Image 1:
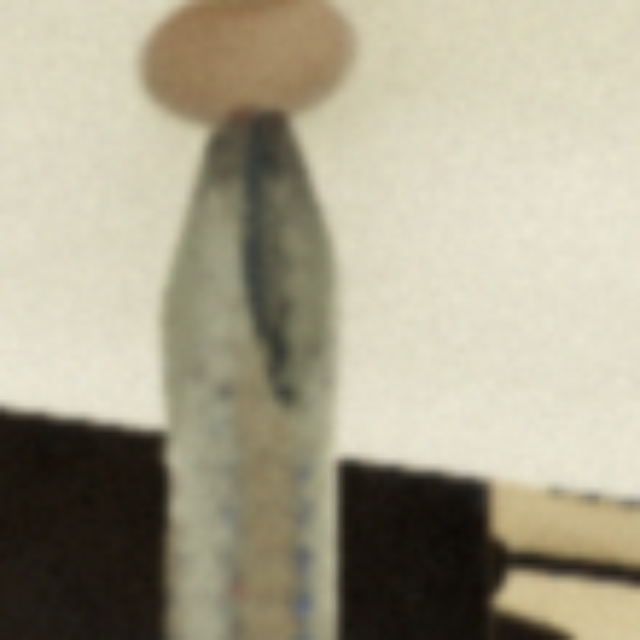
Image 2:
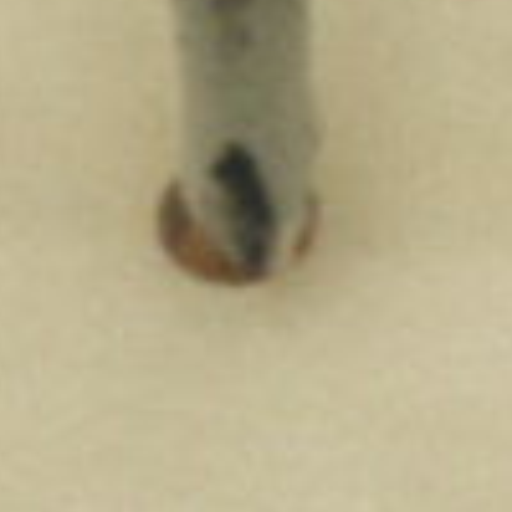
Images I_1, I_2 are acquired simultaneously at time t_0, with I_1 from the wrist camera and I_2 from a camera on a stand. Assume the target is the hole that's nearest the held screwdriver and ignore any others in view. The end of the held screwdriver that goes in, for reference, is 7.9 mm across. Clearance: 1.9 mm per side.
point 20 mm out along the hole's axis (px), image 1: (246,353)
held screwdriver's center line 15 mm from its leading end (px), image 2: (250,150)
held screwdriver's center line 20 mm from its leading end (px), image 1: (252,410)
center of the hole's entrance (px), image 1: (246,59)
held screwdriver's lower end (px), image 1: (251,124)
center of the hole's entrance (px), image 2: (236,217)
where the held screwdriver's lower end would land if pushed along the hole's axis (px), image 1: (251,109)
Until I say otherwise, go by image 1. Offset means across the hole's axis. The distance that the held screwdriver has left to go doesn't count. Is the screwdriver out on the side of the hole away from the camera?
Yes
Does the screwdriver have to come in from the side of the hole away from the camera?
Yes
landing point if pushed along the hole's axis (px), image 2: (256,262)
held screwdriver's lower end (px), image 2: (256,256)
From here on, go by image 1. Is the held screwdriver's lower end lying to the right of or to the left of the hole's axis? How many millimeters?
0.3 mm right
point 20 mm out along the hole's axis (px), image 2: (227,74)
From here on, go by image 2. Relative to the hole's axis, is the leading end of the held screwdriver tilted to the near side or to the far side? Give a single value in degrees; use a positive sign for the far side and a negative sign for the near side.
-1
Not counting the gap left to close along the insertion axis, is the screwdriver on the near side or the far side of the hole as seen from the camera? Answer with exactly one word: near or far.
near
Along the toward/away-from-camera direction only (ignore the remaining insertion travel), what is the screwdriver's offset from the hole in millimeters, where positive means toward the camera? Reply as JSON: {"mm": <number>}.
{"mm": 4.5}
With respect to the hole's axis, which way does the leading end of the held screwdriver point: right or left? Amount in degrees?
0 degrees
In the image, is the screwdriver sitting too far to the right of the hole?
Yes
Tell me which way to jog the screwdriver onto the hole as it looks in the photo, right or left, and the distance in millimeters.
Left, 1.4 millimeters
